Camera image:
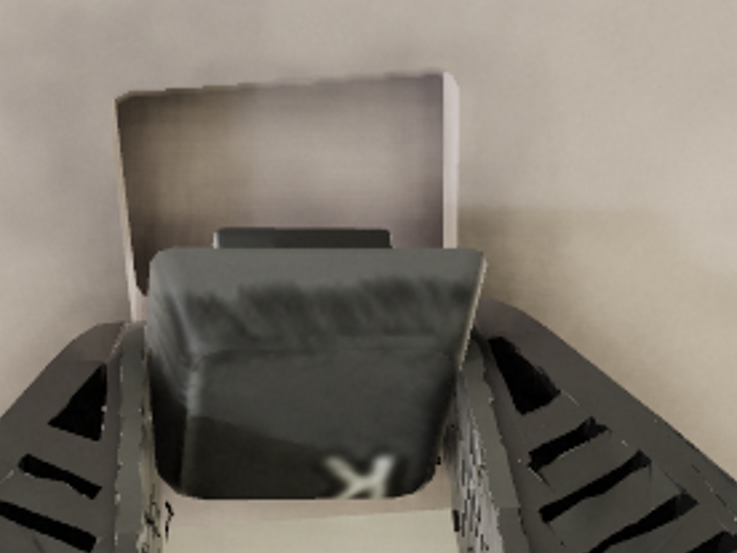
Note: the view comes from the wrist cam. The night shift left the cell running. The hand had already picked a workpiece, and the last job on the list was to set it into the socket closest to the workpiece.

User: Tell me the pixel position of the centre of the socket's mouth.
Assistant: [289, 222]

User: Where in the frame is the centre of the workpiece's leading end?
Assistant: [294, 289]

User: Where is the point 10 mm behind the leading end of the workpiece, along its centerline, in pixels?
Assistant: [312, 424]

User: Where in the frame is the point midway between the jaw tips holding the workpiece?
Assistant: [294, 338]

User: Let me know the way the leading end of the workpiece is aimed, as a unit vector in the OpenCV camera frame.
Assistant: [-0.07, -0.70, 0.71]

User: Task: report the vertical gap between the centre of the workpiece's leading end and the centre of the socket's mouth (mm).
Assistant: 3.7 mm

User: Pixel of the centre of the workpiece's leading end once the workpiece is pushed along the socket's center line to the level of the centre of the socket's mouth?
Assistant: [290, 250]

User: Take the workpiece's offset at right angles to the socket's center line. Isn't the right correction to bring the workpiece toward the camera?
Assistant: Yes

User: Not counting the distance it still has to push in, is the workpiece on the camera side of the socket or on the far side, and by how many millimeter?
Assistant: On the far side, 2.0 mm.

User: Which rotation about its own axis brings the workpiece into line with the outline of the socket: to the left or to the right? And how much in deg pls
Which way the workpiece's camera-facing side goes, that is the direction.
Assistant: Left, 8 degrees

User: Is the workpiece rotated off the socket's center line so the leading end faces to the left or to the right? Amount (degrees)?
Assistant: Left, 1 degree

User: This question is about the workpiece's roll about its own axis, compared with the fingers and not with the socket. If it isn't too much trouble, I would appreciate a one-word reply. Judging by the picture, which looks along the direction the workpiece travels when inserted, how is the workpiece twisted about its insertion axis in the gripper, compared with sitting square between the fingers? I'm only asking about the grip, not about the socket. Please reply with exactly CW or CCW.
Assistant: CW

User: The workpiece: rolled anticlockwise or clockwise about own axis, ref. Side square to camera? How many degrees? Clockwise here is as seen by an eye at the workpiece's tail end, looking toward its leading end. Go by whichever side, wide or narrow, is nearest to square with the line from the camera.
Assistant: Clockwise, 11 degrees

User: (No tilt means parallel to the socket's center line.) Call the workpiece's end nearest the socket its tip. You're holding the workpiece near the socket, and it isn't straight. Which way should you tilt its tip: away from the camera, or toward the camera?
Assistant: away

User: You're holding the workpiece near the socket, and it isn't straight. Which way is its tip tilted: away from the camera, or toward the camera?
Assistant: toward
